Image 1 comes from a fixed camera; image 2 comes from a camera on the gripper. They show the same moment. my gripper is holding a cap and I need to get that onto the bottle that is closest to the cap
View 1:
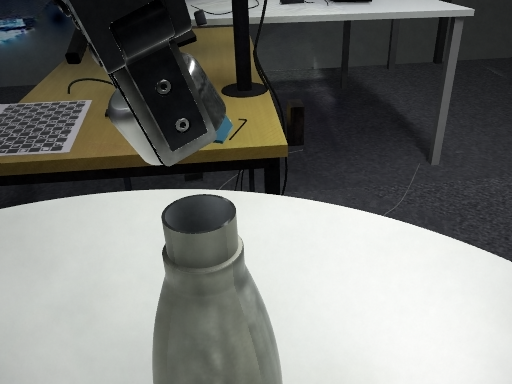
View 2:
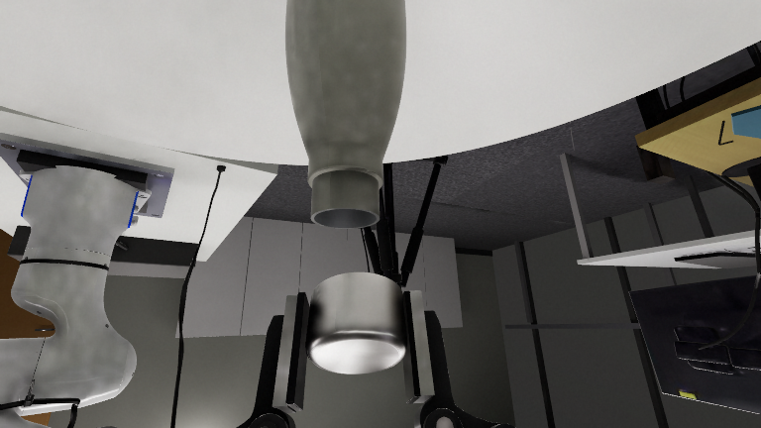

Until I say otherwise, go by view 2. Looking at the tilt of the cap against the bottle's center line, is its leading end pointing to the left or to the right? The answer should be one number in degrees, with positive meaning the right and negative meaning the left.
0

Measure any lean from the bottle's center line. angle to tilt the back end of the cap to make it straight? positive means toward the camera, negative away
-28°

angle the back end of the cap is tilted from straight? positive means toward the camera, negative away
+28°
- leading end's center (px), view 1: (185, 132)
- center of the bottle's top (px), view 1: (198, 212)
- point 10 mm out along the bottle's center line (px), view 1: (196, 192)
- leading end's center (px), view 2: (357, 296)
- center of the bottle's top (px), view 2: (345, 219)
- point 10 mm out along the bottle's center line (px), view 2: (345, 240)
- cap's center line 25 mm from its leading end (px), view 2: (357, 354)
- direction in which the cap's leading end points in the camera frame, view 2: [-0.05, -0.69, 0.72]
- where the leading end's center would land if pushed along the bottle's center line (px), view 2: (357, 219)
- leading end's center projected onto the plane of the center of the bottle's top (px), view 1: (193, 206)
